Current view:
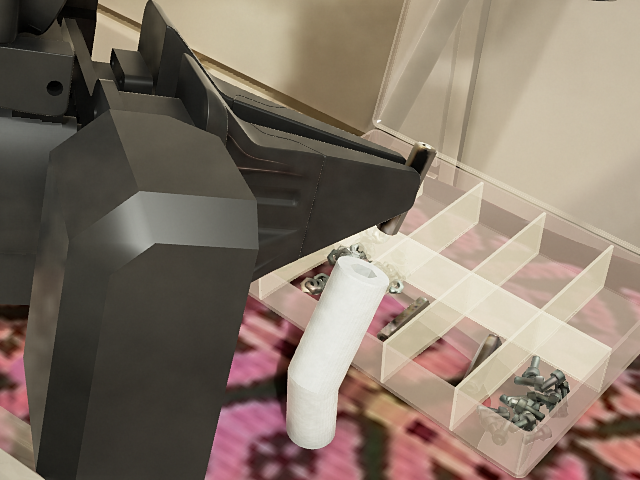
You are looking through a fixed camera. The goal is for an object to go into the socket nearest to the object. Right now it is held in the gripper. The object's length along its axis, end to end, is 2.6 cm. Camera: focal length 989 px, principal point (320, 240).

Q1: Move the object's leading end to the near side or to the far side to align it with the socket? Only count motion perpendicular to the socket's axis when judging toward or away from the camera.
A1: near side
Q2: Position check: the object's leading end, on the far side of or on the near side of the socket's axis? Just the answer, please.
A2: far side
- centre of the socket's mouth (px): (363, 270)
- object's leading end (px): (385, 230)
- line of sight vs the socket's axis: 69°
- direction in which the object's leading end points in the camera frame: [-0.40, 0.85, 0.34]
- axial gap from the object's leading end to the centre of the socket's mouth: 12.1 mm
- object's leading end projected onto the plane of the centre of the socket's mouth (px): (367, 268)
